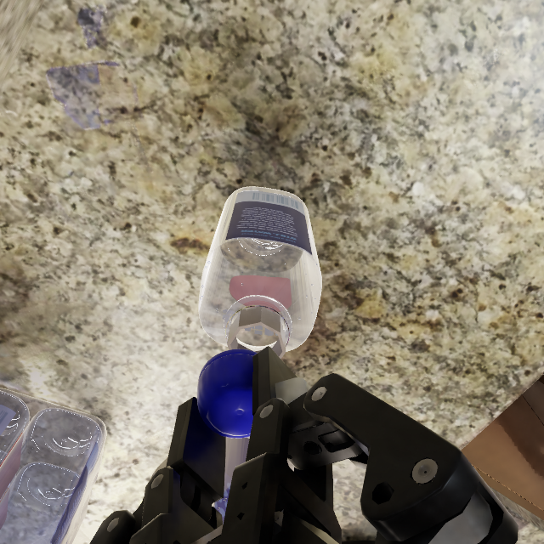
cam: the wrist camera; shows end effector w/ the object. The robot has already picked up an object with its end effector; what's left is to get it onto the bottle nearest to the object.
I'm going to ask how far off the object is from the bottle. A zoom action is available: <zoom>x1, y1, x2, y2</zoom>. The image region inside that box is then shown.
<zoom>160, 290, 300, 430</zoom>
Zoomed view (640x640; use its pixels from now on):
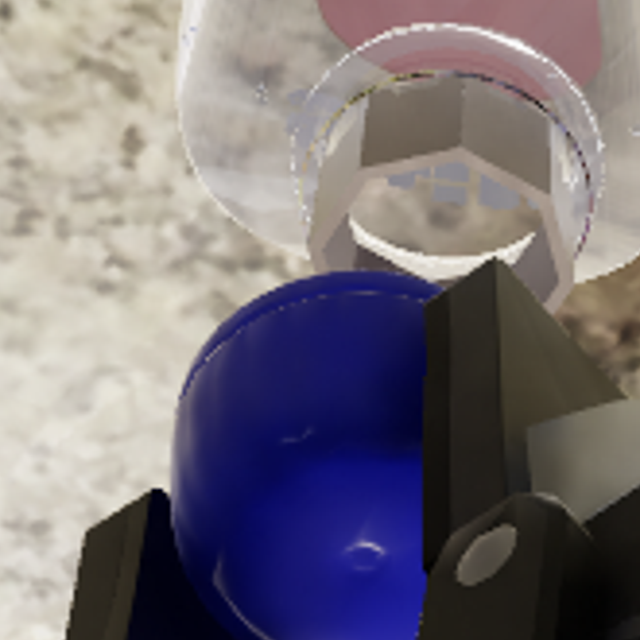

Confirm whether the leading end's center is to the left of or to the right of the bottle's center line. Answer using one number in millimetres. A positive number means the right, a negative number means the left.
-7.1

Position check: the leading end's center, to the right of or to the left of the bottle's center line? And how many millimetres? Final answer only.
7.1 mm left

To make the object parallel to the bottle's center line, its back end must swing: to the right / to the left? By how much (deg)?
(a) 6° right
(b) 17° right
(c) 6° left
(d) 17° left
c

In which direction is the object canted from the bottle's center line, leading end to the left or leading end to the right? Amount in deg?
6° left

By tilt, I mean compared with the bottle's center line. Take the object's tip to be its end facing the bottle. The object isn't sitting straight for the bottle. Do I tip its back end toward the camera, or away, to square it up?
Toward

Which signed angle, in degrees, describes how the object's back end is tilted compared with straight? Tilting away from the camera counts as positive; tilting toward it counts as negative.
+4°
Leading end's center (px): (353, 405)
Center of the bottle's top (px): (441, 266)
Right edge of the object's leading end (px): (526, 408)
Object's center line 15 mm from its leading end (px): (360, 518)
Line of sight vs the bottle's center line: 31°
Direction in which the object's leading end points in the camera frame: [-0.10, -0.45, 0.89]
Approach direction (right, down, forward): [0.00, -0.38, 0.92]
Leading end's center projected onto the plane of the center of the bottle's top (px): (370, 260)
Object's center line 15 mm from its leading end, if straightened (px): (342, 508)
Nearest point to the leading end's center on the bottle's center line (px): (432, 411)
